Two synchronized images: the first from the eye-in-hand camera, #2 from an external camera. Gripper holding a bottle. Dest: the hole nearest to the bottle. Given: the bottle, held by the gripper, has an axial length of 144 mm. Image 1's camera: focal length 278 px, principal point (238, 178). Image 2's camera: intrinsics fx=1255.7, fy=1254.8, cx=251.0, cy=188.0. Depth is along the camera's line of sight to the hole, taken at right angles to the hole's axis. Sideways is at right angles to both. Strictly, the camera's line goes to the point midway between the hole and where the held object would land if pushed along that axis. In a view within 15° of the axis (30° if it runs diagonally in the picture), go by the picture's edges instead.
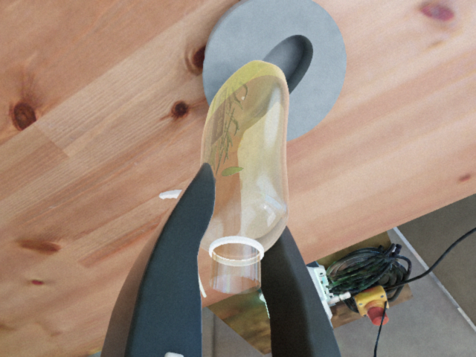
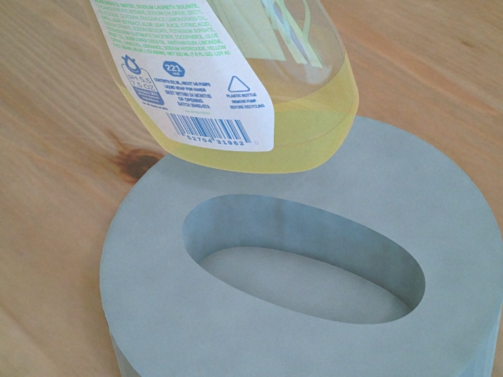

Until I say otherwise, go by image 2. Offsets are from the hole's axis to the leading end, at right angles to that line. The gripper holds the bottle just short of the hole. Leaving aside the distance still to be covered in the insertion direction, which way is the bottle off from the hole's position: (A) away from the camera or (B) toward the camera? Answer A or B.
A

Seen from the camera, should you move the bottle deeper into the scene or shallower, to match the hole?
Shallower

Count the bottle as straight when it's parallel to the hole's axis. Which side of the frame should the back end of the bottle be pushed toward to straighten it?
Right

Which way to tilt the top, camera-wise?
Toward the camera.

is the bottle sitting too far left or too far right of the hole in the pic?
too far left
